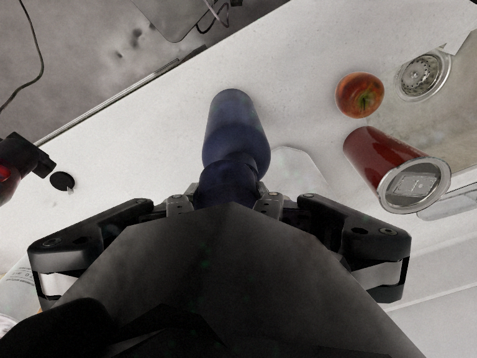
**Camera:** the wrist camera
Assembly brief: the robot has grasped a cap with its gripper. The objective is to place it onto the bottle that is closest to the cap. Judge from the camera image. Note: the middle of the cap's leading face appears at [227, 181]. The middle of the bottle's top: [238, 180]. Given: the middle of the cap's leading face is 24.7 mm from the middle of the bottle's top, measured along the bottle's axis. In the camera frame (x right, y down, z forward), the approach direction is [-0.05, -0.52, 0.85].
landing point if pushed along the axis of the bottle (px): [227, 166]
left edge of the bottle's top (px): [217, 181]
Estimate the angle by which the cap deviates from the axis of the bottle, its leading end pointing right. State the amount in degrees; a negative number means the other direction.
1
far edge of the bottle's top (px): [239, 197]
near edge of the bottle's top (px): [237, 162]
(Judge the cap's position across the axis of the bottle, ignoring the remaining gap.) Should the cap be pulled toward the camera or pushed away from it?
pushed
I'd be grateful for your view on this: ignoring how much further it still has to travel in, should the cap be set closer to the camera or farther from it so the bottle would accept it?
farther
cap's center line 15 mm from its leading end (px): [227, 195]
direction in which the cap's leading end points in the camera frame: [-0.03, -0.64, 0.77]
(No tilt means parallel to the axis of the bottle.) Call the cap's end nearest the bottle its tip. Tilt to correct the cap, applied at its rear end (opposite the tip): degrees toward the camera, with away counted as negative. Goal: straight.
8°
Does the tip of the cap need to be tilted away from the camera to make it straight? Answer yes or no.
yes
